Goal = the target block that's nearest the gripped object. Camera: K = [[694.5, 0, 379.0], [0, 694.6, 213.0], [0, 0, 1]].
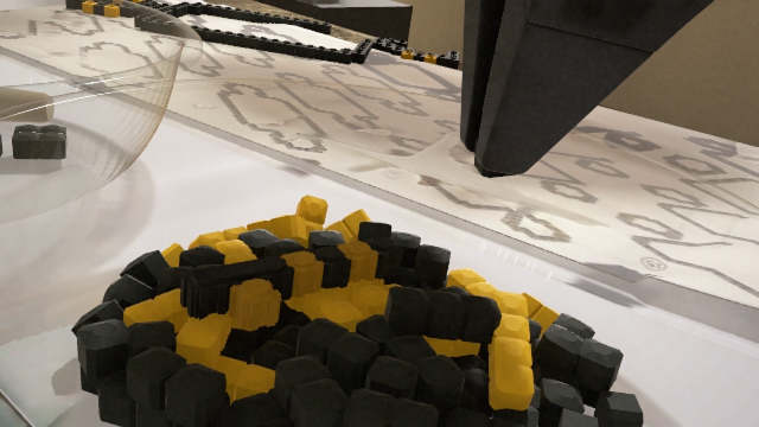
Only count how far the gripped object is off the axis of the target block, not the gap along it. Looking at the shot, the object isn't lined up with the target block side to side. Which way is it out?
Left
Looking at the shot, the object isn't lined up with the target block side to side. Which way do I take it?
Right
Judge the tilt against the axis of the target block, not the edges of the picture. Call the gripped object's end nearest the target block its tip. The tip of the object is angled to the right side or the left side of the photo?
It is angled to the right side.
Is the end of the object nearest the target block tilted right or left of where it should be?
right
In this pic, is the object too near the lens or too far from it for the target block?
Too far
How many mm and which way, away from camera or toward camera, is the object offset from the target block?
2.9 mm away from the camera.
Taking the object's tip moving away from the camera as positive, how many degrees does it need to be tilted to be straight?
-7°
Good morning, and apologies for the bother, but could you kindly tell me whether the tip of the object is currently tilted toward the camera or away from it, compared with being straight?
Away
